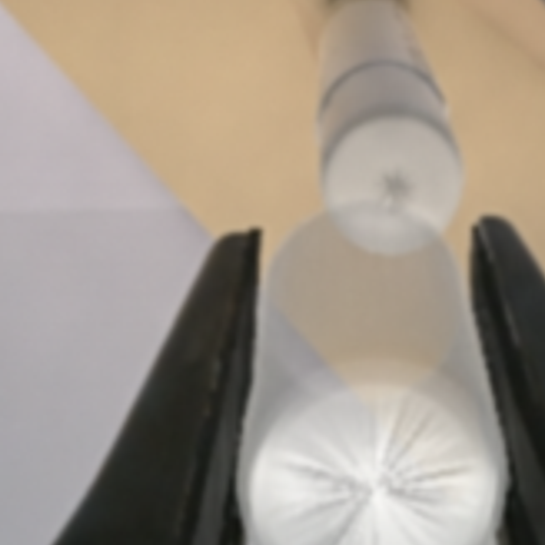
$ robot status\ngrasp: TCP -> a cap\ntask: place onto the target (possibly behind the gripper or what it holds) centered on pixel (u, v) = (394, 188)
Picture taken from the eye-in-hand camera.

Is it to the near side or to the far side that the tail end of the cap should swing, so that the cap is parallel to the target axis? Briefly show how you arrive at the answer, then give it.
Leading end at x=363, y=302
20 mm back along its center line: x=370, y=440
If it were straight, that would be at x=372, y=428
The difference has a component of 11.7 px to the far side
At about 10.49 px/mm, that's 11.7 / 10.49 = 1.1 mm
Its tail end leans asin(1.1 / 20) = 3° that way, so its leading end points to the near side
Answer: near side
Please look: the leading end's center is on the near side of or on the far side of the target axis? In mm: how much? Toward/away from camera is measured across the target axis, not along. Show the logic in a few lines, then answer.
Leading end at x=363, y=302, target at x=394, y=188
Gap along the axis ≈ 23.8 mm
Pushed straight on, it lands at x=356, y=208
Its miss has a component of 13.4 px to the far side
Scale that way ≈ 6.54 px/mm
Offset = 13.4 / 6.54 = 2.0 mm
Answer: 2.0 mm to the far side
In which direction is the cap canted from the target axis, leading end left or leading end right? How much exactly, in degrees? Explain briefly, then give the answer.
Leading end at x=363, y=302
20 mm back along its center line: x=370, y=440
If it were straight, that would be at x=372, y=428
The difference has a component of 2.7 px left
At about 10.19 px/mm, that's 2.7 / 10.19 = 0.3 mm
Its tail end leans asin(0.3 / 20) = 1° that way, so its leading end points right
Answer: 1 degree right
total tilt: 3 degrees
